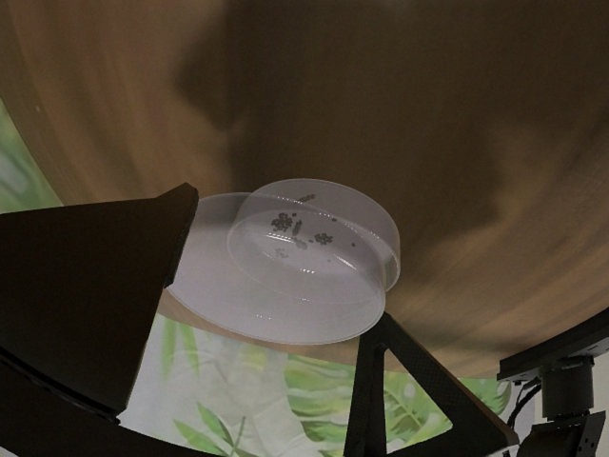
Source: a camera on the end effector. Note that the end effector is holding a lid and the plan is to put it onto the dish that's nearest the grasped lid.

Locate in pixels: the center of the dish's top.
(310, 267)
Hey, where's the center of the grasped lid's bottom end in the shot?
(271, 275)
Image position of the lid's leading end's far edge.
(266, 317)
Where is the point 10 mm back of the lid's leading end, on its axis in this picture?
(266, 297)
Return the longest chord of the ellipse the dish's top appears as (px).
175
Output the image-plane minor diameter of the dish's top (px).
88
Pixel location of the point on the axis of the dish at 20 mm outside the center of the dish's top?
(302, 304)
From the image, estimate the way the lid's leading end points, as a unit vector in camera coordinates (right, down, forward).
[0.14, -0.75, 0.65]
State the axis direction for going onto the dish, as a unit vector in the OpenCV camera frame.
[0.20, -0.79, 0.58]
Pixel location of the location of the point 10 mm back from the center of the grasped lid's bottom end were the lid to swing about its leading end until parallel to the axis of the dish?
(265, 297)
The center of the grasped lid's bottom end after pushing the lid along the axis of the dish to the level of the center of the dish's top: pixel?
(282, 237)
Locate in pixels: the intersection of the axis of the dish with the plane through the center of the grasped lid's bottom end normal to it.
(303, 303)
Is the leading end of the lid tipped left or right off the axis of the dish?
Left
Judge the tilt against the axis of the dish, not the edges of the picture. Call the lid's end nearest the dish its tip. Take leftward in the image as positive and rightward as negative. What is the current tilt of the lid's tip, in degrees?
3°
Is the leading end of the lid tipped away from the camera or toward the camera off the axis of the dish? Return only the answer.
Away
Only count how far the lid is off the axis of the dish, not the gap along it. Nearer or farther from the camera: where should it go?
farther
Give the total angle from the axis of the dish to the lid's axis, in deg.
6
